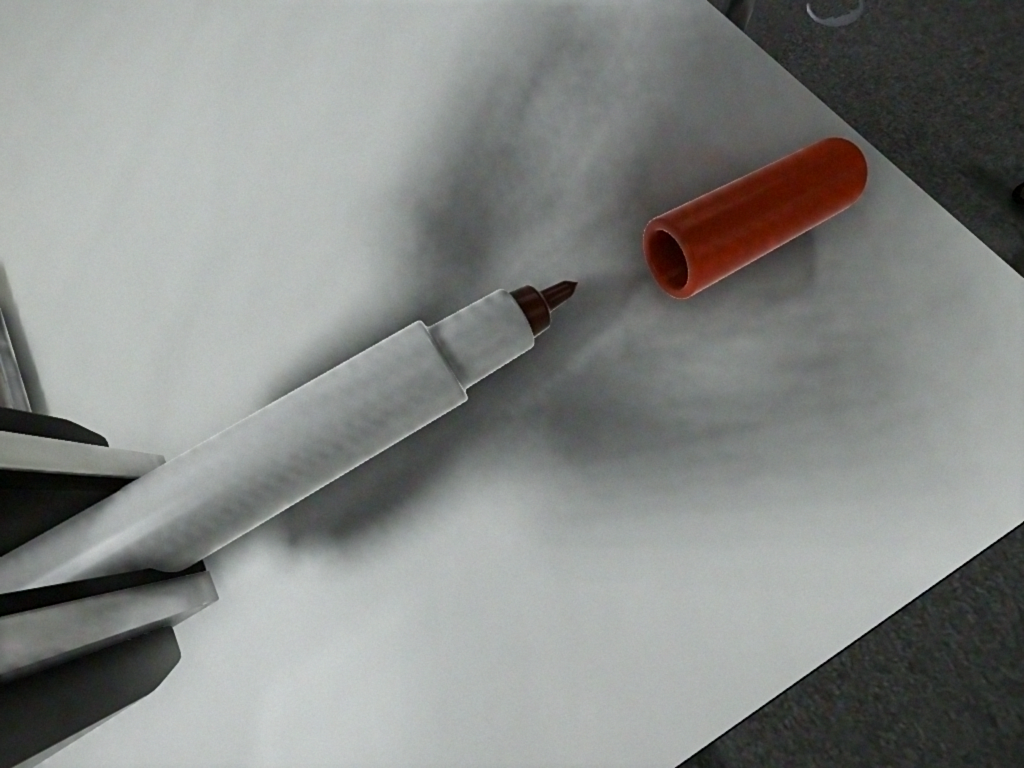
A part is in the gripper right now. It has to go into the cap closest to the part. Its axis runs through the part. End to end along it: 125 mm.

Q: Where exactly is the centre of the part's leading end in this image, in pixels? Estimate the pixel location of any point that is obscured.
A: (578, 282)
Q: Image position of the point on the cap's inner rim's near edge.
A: (682, 253)
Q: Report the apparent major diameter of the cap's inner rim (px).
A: 63
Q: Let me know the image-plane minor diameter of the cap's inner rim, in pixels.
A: 32
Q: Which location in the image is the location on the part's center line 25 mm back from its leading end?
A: (450, 356)
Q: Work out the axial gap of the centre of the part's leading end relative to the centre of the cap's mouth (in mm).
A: 19
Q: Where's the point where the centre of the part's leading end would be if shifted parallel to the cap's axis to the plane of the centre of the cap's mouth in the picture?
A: (678, 230)
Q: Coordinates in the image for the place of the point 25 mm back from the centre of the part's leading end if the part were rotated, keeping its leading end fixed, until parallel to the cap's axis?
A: (447, 349)
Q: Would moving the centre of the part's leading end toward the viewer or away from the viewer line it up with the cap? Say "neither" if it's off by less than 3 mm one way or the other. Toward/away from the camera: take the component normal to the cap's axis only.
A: Away
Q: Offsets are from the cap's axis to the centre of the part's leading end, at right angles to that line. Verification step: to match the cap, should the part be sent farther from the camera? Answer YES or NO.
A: YES
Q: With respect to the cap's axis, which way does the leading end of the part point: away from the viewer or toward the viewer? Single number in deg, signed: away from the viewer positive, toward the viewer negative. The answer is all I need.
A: 6.1
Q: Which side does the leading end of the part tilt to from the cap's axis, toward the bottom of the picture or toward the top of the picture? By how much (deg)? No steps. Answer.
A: 3.0° up
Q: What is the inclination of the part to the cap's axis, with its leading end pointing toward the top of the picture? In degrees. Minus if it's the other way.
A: 3.0
